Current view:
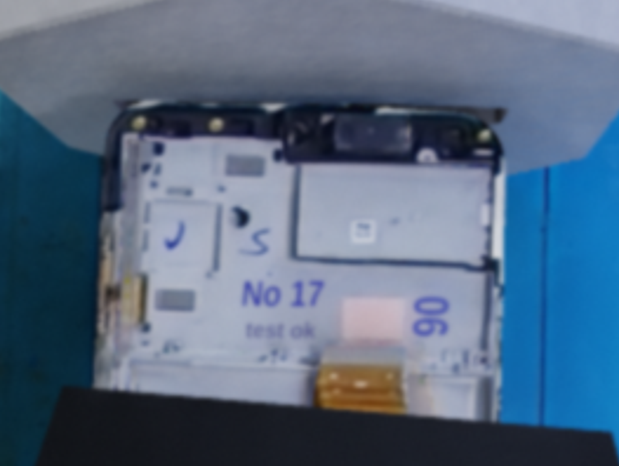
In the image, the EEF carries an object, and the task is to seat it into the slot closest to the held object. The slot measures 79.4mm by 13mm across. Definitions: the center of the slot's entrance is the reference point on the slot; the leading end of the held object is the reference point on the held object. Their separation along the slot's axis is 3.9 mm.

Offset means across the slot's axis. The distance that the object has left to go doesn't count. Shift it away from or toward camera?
Away

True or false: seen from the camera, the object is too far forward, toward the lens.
True

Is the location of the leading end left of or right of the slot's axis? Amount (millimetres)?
0.6 mm left

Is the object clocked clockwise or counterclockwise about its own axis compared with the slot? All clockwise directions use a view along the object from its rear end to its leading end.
clockwise

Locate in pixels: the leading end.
x=306, y=106

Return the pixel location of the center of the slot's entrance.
x=308, y=111

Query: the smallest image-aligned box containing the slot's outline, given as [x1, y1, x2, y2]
[113, 100, 507, 123]

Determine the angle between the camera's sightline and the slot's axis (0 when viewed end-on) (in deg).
74

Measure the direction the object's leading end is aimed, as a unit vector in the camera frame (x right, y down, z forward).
[0.04, -1.00, 0.05]

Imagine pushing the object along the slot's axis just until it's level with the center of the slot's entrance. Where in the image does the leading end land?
x=307, y=86
